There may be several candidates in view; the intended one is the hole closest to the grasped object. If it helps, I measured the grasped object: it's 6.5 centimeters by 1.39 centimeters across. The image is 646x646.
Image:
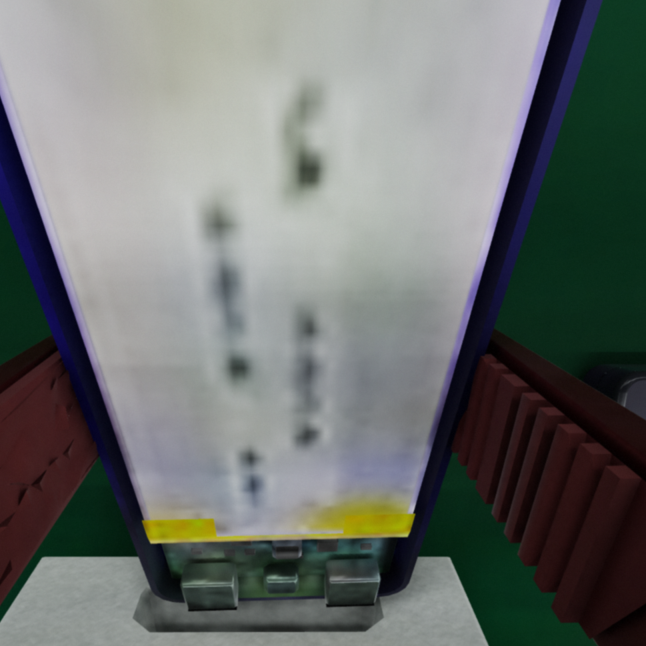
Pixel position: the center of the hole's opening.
[259, 606]
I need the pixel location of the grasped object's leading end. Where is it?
[281, 587]
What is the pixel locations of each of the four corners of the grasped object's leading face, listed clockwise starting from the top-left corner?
[175, 570], [385, 564], [394, 605], [167, 612]
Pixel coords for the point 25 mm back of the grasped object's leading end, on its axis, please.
[280, 532]
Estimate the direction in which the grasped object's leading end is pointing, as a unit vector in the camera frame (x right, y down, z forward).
[0.00, 0.79, 0.62]
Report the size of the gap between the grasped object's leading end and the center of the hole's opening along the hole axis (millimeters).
5.2
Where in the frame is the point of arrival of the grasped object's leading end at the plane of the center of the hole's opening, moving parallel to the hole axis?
[281, 600]
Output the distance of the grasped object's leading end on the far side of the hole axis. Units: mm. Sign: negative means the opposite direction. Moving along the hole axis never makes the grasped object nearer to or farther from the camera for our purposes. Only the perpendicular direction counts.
1.6
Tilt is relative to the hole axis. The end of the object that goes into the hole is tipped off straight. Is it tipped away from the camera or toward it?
away
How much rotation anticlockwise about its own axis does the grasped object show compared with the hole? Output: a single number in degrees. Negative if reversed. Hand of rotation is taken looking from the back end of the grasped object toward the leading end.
1
